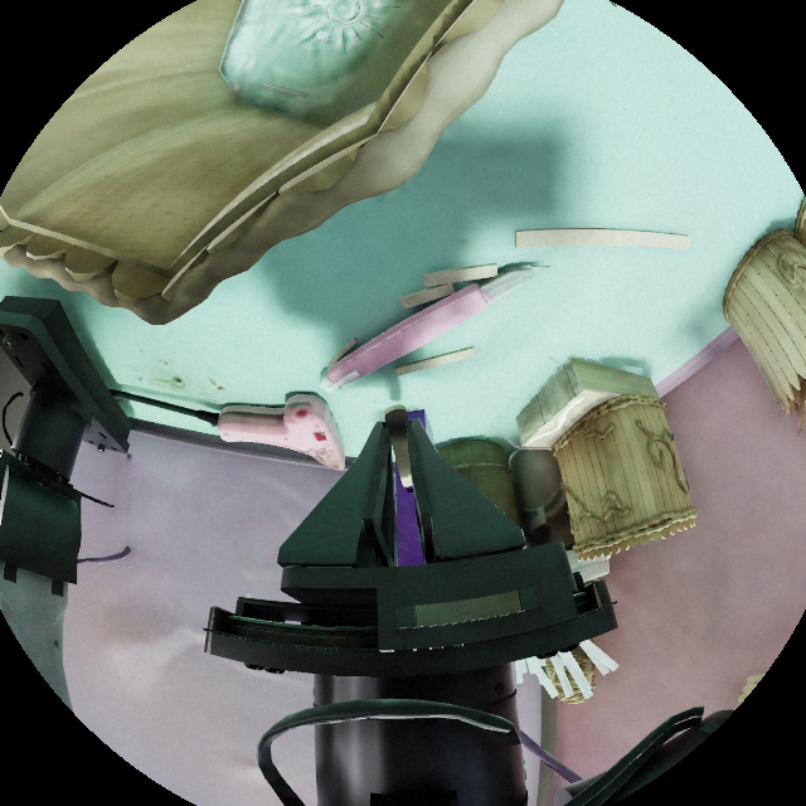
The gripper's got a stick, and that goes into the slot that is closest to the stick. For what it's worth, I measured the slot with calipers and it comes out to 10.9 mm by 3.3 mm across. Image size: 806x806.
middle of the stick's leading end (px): (409, 484)
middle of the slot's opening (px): (413, 490)
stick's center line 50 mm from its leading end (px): (404, 461)
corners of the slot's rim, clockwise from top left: (406, 488), (420, 487), (420, 491), (406, 492)
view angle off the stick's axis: 16°
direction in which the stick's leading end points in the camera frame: [0.07, 0.51, 0.86]
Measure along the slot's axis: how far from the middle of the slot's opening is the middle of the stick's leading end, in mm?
Hard to tell at this size: roughly 9 to 34 mm. A closer look would help.
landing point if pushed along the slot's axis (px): (413, 489)
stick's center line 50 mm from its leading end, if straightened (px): (391, 461)
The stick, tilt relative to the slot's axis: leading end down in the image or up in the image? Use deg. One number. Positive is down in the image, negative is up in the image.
-1
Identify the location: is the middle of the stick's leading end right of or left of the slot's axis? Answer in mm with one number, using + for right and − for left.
-0.2
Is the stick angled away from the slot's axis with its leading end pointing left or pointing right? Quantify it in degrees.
left, 9°
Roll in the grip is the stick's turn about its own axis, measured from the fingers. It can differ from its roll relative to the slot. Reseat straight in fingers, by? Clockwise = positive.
+10°
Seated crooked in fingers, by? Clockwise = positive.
-10°
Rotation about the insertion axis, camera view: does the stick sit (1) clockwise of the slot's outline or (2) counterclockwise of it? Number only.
2
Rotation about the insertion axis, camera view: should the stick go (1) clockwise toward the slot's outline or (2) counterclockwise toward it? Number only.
1
